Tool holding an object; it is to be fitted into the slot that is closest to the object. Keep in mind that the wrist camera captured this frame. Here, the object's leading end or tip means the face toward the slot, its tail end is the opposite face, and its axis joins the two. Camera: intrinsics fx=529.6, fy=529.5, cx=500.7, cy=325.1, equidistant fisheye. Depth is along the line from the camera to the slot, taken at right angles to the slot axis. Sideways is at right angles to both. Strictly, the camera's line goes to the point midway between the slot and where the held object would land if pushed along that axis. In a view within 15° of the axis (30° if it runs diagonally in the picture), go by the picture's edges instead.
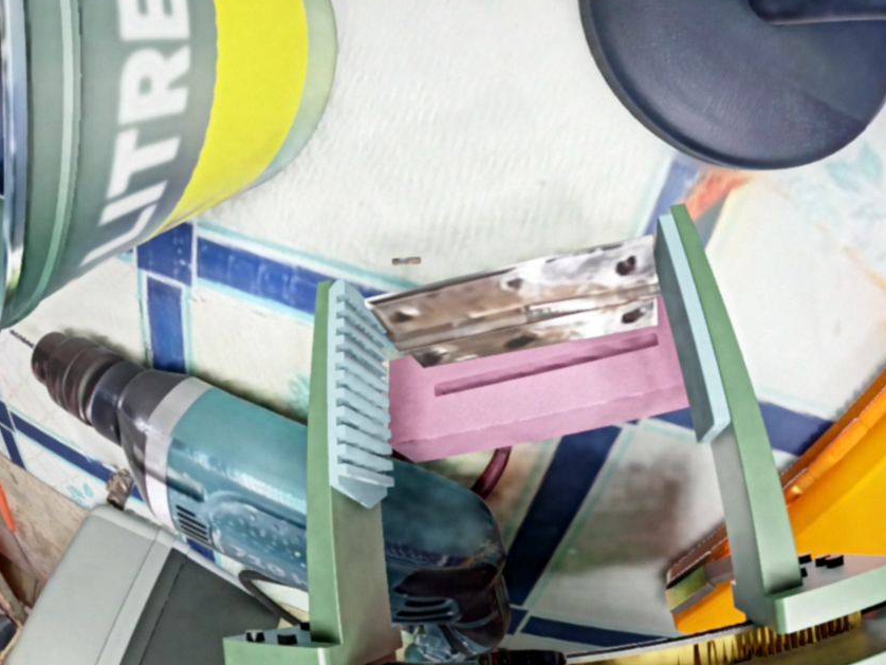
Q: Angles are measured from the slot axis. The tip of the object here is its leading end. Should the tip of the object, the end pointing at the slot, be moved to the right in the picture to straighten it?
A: Yes
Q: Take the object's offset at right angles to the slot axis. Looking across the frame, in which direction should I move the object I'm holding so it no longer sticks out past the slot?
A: To the left.
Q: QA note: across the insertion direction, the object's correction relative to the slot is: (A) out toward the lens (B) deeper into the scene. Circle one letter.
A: B
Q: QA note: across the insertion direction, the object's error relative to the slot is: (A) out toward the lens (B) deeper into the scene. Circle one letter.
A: A
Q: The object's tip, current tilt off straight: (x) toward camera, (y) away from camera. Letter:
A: y
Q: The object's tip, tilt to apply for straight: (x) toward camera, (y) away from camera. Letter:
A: x
